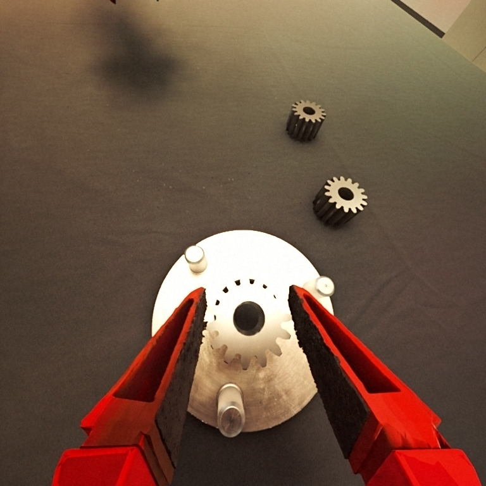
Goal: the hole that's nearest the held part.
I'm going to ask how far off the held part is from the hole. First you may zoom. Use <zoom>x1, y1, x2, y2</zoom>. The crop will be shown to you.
<zoom>180, 240, 340, 400</zoom>
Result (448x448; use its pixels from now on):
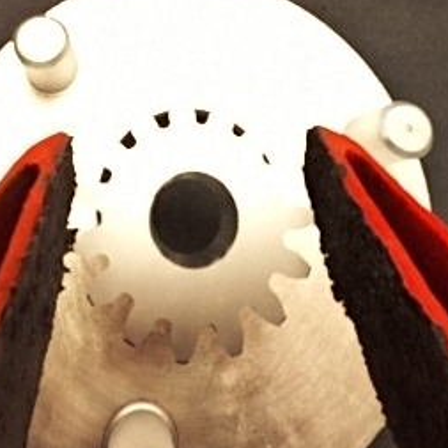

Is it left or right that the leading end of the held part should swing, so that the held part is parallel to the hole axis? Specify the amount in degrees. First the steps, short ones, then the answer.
Leading end at (186, 215)
20 mm back along its center line: (191, 217)
If it were straight, that would be at (199, 214)
The difference has a component of 7.2 px left
At about 5.44 px/mm, that's 7.2 / 5.44 = 1.3 mm
Its back end leans asin(1.3 / 20) = 4° that way, so its leading end points right
Answer: 4° left

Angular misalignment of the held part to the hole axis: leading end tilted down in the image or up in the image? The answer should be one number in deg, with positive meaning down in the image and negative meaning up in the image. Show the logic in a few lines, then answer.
Leading end at (186, 215)
20 mm back along its center line: (191, 217)
If it were straight, that would be at (199, 214)
The difference has a component of 2.3 px down in the image
At about 5.94 px/mm, that's 2.3 / 5.94 = 0.4 mm
Its back end leans asin(0.4 / 20) = 1° that way, so its leading end points up in the image
Answer: -1

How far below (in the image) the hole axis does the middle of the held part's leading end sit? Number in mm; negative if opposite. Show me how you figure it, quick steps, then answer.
Leading end at (186, 215), hole at (189, 200)
Gap along the axis ≈ 26.3 mm
Pushed straight in, it lands at (175, 216)
Its miss has a component of 15.4 px down in the image
Scale that way ≈ 3.99 px/mm
Offset = 15.4 / 3.99 = 3.9 mm
Answer: 3.9

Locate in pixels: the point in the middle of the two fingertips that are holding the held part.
(190, 171)

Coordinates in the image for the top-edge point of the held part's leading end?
(185, 117)

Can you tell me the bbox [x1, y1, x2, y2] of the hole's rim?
[96, 107, 280, 308]

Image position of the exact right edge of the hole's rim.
(281, 201)

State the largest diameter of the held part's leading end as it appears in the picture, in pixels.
209

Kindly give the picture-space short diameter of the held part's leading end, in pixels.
191

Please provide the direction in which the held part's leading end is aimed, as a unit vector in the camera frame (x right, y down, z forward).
[-0.03, 0.37, 0.93]

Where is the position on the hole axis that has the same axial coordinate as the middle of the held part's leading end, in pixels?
(204, 196)
